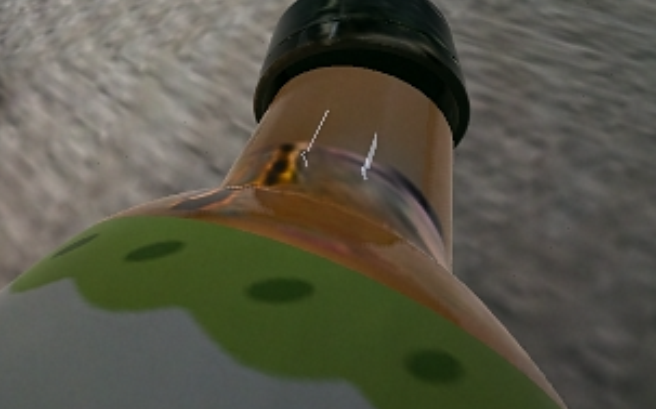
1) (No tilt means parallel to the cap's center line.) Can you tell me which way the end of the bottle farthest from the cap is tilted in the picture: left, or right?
Left

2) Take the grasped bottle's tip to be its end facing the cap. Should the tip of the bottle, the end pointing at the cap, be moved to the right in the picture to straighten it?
No

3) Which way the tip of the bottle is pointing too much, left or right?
It points too much to the right.
